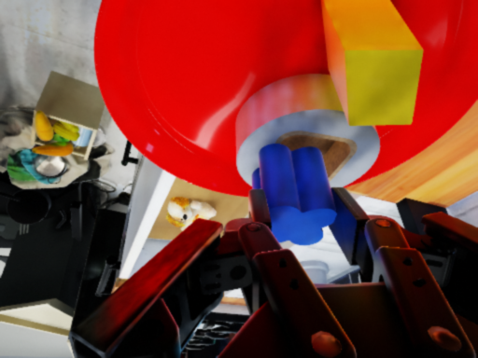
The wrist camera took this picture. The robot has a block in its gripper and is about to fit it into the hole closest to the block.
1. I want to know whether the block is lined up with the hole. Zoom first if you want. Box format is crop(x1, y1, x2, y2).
crop(130, 70, 370, 310)
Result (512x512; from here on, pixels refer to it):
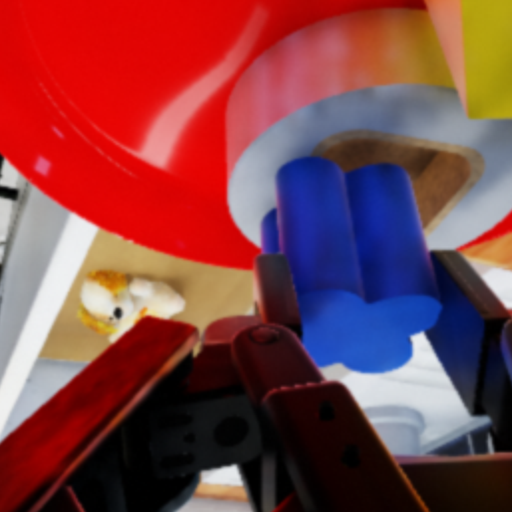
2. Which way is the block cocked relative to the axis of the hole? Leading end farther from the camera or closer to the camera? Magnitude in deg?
Farther, 5 deg
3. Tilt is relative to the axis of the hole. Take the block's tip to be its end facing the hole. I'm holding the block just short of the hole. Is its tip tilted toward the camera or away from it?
Away from the camera.
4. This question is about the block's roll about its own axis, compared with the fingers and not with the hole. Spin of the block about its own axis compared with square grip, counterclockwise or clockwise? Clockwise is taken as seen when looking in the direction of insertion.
Clockwise
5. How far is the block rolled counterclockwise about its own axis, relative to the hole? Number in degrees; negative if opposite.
+6
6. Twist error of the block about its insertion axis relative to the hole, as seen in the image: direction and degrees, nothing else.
counterclockwise 6°
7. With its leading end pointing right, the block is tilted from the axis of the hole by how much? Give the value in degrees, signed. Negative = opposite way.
-1
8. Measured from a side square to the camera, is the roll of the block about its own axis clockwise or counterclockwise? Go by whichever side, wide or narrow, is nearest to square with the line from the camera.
Clockwise
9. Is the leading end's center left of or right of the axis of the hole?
Left
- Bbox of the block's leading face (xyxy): [254, 152, 420, 252]
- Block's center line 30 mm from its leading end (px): [347, 301]
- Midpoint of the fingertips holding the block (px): [353, 286]
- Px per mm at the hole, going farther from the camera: 2.2
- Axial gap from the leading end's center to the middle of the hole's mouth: 1.8 mm
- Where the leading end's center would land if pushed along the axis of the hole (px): [332, 201]
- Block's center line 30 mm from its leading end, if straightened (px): [345, 306]
